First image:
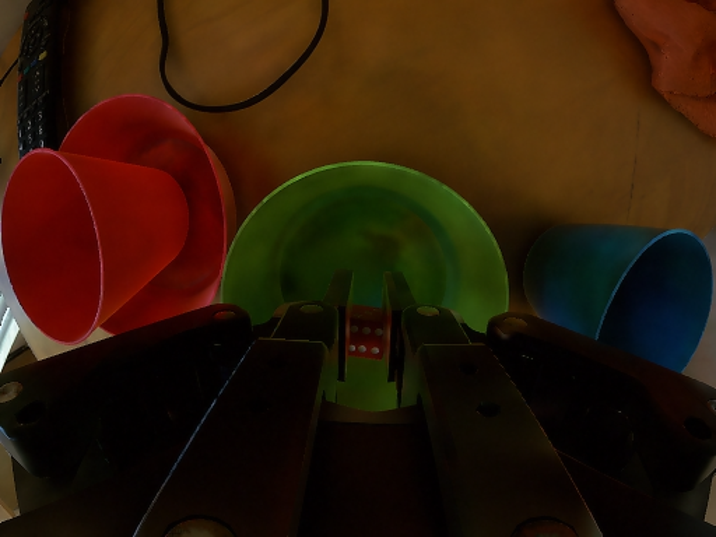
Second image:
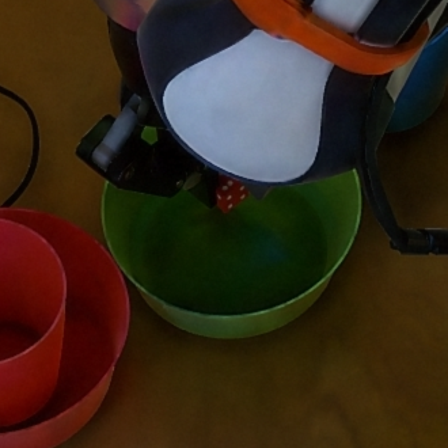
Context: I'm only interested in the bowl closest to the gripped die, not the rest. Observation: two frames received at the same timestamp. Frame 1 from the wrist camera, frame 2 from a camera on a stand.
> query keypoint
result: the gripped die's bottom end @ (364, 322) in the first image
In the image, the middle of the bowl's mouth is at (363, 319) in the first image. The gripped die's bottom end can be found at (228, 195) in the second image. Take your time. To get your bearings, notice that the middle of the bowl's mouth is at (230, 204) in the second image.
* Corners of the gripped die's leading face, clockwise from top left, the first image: (346, 302), (387, 308), (380, 342), (341, 336)
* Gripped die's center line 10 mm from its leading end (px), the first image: (363, 334)
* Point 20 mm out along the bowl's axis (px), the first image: (362, 342)
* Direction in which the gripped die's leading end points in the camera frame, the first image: [0.04, -0.25, 0.97]
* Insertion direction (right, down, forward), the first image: [0.03, -0.25, 0.97]
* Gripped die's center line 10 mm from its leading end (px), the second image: (226, 183)
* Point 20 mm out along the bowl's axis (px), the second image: (227, 182)
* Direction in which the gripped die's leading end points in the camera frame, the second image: [0.14, 0.52, 0.84]
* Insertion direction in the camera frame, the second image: [0.13, 0.53, 0.84]
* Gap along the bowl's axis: 7 mm
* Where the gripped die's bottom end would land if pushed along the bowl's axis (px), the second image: (229, 202)
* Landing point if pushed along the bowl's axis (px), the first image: (364, 315)
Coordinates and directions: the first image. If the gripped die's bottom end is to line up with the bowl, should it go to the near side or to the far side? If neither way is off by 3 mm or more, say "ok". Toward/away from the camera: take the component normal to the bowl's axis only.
ok
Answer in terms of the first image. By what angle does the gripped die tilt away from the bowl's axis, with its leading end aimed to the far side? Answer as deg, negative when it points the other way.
+0.1
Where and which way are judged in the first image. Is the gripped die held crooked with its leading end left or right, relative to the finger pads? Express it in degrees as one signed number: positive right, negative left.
+0.6
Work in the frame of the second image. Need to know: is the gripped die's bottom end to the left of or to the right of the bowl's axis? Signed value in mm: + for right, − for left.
-1
